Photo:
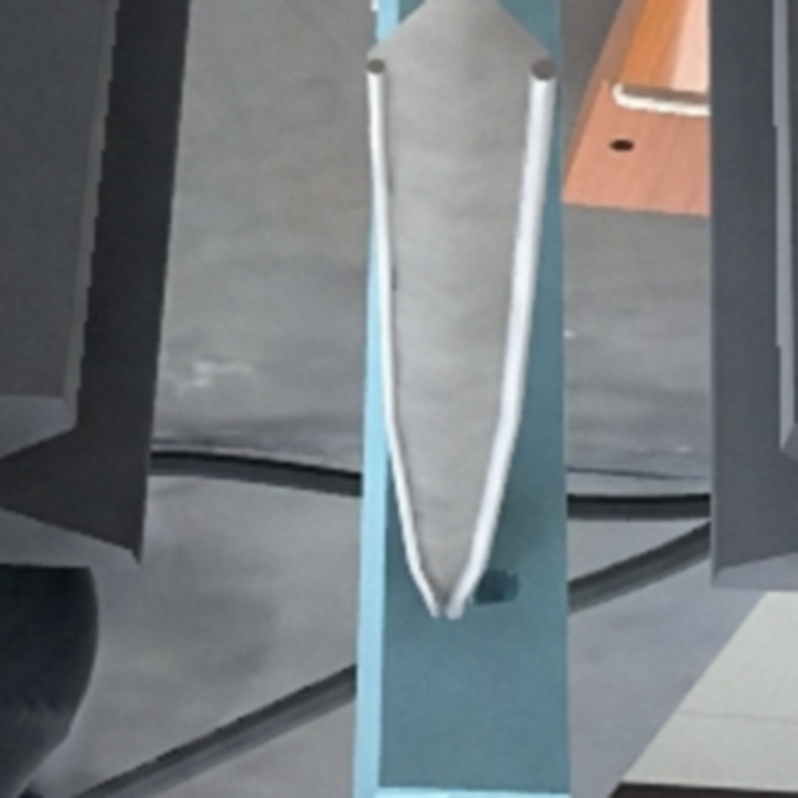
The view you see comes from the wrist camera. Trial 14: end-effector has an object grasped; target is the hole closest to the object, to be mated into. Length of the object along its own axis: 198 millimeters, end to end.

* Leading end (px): (446, 610)
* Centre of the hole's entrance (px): (471, 586)
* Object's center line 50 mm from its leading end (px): (452, 382)
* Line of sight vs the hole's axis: 19°
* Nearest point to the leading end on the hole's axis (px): (472, 583)
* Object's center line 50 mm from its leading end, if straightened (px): (517, 388)
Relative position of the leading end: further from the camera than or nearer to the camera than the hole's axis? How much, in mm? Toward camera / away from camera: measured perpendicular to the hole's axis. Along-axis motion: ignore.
Nearer, 2.9 mm
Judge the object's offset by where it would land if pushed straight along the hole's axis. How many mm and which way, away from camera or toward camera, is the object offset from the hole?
2.9 mm toward the camera.
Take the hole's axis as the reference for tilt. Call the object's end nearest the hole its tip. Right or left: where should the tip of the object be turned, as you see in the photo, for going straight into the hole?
left
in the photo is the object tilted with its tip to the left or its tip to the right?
right
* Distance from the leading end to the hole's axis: 3.2 mm
